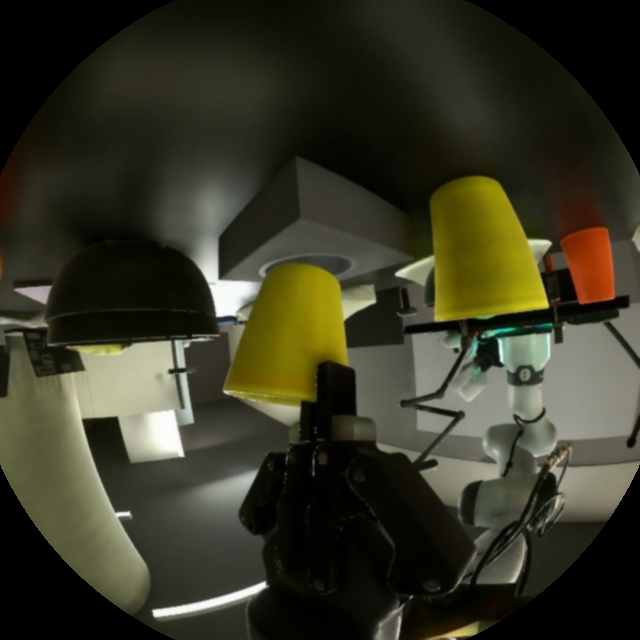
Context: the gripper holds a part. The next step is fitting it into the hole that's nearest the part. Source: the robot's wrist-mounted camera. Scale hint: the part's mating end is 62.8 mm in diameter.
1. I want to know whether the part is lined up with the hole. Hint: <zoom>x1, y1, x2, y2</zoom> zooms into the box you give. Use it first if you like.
<zoom>150, 190, 410, 450</zoom>
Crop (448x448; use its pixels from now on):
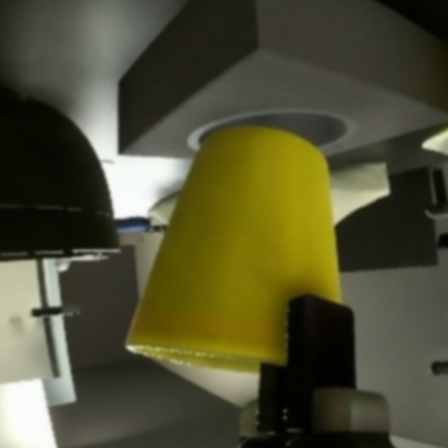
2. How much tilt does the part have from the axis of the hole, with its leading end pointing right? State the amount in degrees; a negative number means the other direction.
11
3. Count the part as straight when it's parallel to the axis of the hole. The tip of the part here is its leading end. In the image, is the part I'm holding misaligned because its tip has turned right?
Yes
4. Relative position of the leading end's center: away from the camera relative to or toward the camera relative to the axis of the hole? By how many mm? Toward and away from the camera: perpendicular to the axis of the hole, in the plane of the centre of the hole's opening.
Hard to tell from this view: probably between 5.0 mm toward and 7.0 mm away. A closer look or another angle would help.
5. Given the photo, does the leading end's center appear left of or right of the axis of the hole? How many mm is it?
left, 5.4 mm
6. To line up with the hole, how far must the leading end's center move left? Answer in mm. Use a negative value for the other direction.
-5.4
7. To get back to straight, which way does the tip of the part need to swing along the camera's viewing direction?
Toward the camera
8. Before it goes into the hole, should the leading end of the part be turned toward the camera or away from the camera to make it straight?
toward
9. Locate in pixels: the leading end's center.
(262, 163)
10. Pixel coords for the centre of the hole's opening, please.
(273, 137)
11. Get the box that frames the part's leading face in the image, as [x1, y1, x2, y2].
[198, 123, 327, 194]
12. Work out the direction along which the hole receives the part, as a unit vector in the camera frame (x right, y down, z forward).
[-0.09, -0.99, 0.06]
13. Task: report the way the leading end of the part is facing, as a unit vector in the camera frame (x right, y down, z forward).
[0.09, -0.91, 0.40]
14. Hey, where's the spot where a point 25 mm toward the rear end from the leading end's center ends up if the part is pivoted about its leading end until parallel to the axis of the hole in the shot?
(267, 222)
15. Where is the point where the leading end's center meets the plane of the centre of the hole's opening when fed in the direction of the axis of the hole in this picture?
(260, 138)
